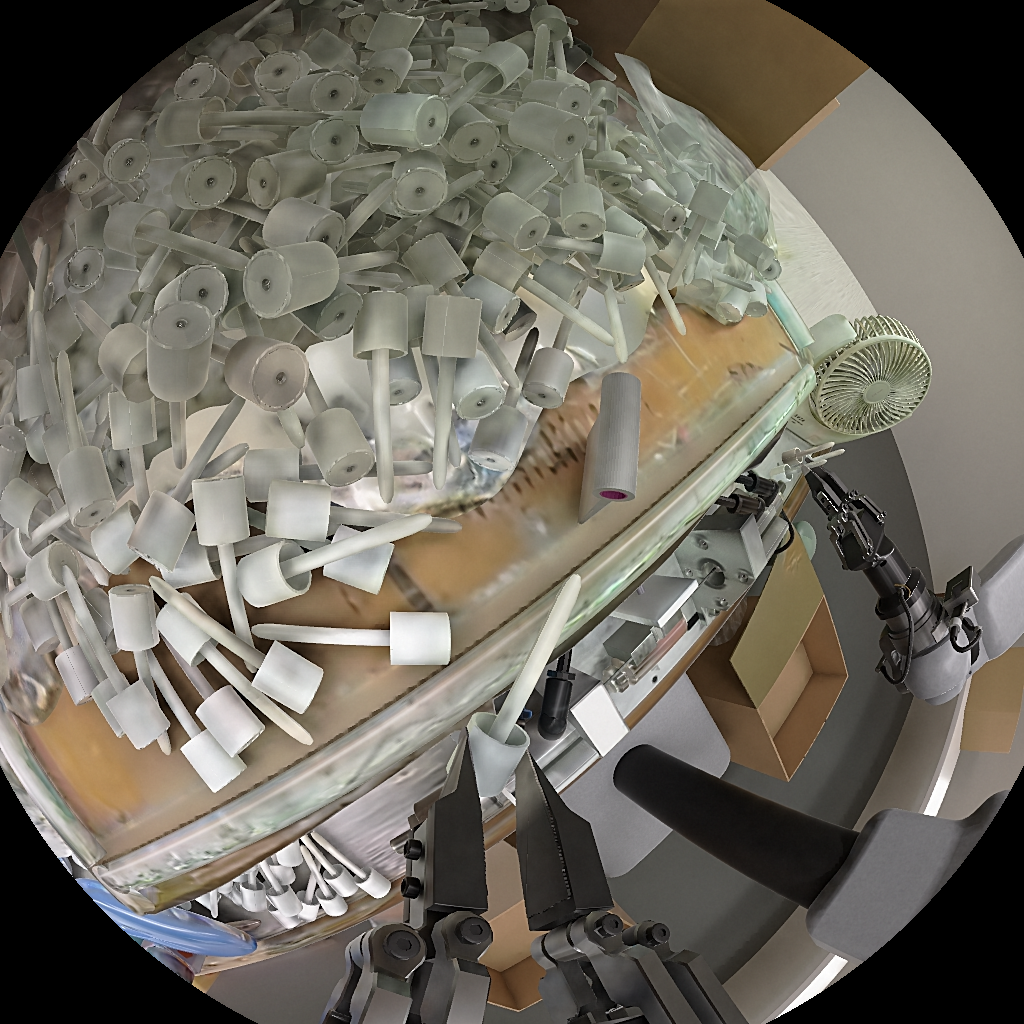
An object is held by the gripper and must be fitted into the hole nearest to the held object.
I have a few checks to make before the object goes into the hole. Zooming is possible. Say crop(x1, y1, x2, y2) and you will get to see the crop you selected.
crop(430, 350, 700, 620)
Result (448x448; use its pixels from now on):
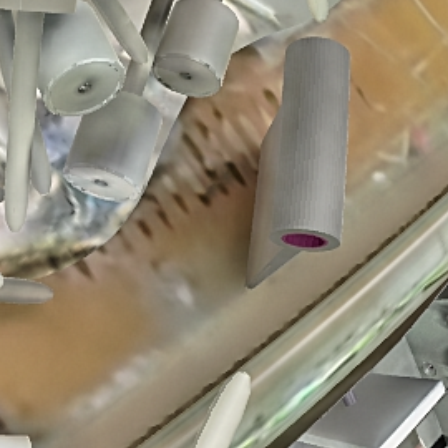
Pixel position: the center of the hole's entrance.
(304, 240)
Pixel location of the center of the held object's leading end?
(244, 371)
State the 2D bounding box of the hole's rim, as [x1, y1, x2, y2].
[284, 234, 324, 246]
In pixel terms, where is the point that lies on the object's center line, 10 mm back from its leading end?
(220, 424)
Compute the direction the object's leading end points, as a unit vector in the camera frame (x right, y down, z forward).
[0.42, -0.91, 0.08]
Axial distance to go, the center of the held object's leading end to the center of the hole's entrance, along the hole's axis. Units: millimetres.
27.9 mm
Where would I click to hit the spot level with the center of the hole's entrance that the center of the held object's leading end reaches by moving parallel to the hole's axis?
(264, 219)
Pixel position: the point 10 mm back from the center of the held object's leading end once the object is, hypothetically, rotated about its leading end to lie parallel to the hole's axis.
(236, 428)
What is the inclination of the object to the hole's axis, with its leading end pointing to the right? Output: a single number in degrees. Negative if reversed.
+17
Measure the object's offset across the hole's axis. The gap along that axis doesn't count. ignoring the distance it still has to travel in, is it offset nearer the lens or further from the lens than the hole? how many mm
nearer the lens, 10.4 mm
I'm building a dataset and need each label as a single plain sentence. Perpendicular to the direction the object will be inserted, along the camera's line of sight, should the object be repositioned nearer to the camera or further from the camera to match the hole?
It should be repositioned further from the camera.
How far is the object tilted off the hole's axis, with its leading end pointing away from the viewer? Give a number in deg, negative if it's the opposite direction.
-5
